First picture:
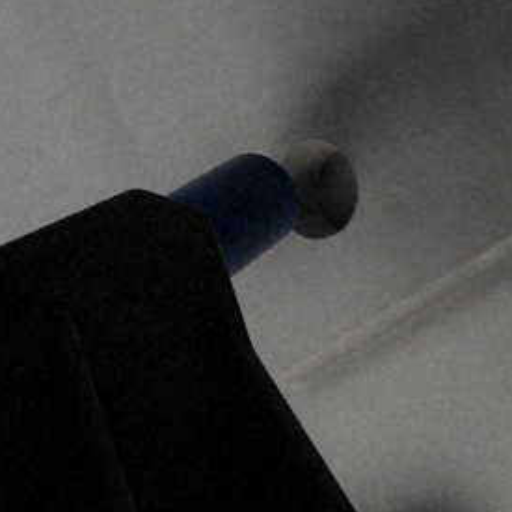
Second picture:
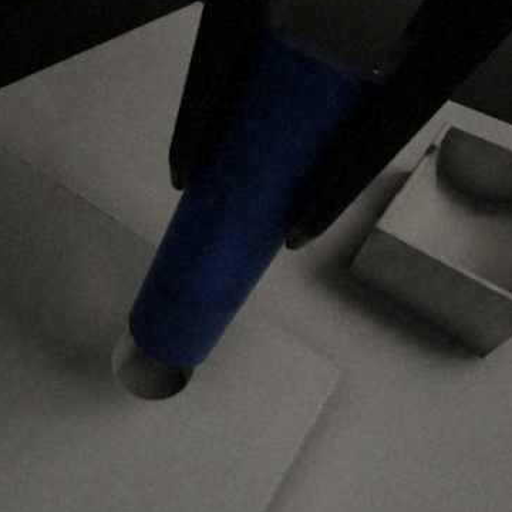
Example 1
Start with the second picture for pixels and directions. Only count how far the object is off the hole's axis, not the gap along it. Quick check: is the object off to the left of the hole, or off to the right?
It's off to the right.
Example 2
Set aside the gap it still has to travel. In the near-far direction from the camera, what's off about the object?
It's too near the camera.
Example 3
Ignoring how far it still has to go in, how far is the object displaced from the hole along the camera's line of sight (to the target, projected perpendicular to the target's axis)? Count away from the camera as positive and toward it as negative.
-1.3 mm
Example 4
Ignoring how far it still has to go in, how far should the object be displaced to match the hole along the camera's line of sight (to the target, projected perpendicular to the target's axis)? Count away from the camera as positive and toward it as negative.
+1.3 mm
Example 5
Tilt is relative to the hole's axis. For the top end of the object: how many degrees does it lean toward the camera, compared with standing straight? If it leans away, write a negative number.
-13°
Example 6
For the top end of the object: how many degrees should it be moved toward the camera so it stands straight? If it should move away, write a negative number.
+13°
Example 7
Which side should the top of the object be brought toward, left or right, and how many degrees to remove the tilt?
Left, 13°
